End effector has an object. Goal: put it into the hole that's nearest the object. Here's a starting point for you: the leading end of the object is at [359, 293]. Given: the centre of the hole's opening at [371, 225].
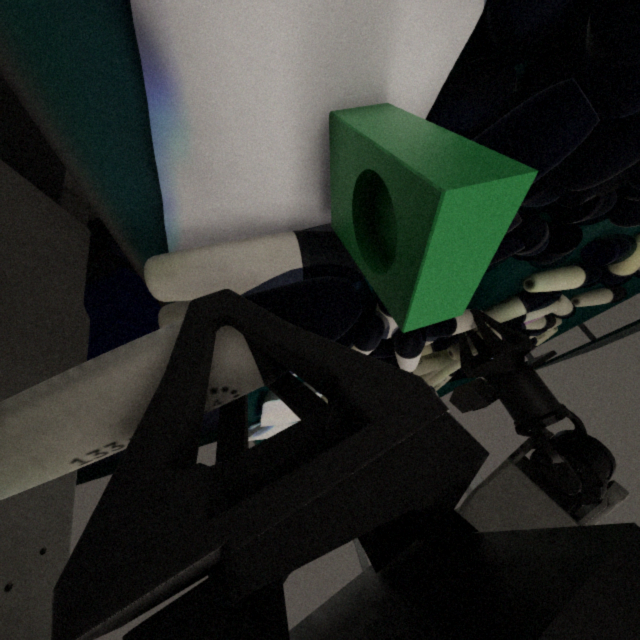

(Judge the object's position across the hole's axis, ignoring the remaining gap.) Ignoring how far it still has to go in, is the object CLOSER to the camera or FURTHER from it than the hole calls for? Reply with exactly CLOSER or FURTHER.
FURTHER
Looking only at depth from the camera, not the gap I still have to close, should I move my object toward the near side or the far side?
Toward the near side.
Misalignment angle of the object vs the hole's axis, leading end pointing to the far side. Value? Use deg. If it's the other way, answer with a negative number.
11
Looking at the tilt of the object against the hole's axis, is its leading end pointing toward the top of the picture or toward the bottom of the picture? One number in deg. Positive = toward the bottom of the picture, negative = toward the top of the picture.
-7
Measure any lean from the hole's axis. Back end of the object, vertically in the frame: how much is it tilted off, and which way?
7°, down
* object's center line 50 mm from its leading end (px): [258, 338]
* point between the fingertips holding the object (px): [227, 326]
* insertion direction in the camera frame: [0.95, -0.27, 0.16]
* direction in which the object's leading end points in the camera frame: [0.86, -0.39, 0.32]
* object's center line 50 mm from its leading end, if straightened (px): [252, 322]
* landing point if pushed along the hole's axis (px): [372, 289]
